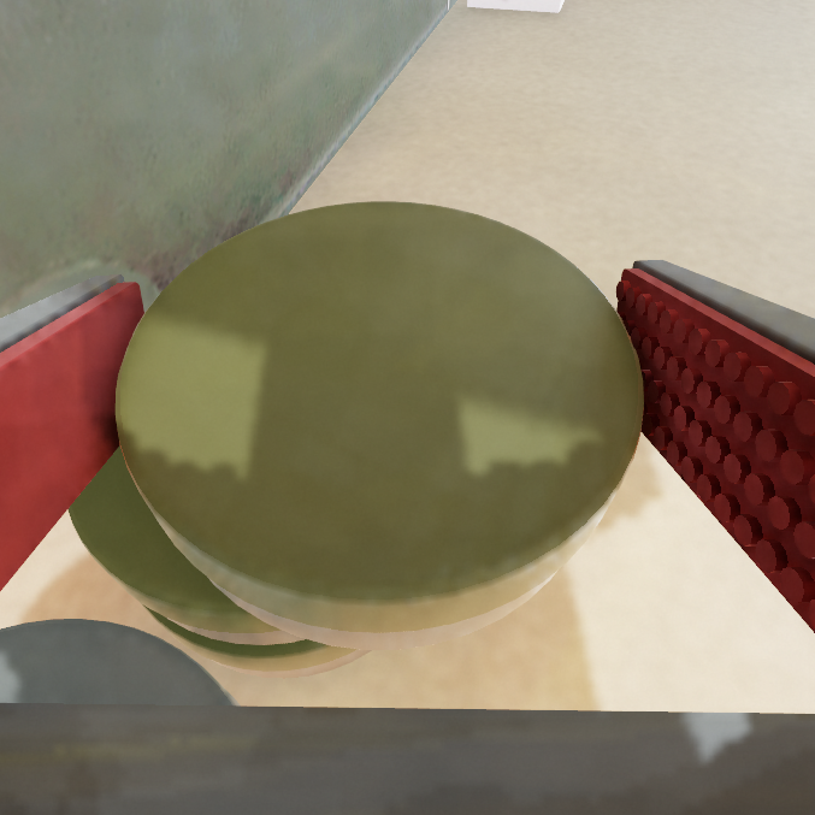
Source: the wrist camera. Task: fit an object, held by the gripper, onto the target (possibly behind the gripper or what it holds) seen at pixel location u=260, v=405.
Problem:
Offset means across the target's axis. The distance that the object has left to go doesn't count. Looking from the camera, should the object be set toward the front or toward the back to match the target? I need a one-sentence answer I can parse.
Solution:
It should be set toward the back.
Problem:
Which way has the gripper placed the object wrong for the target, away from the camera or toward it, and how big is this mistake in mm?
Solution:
Toward the camera, 12.7 mm.
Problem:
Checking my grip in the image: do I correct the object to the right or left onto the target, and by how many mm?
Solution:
Left, 20.7 mm
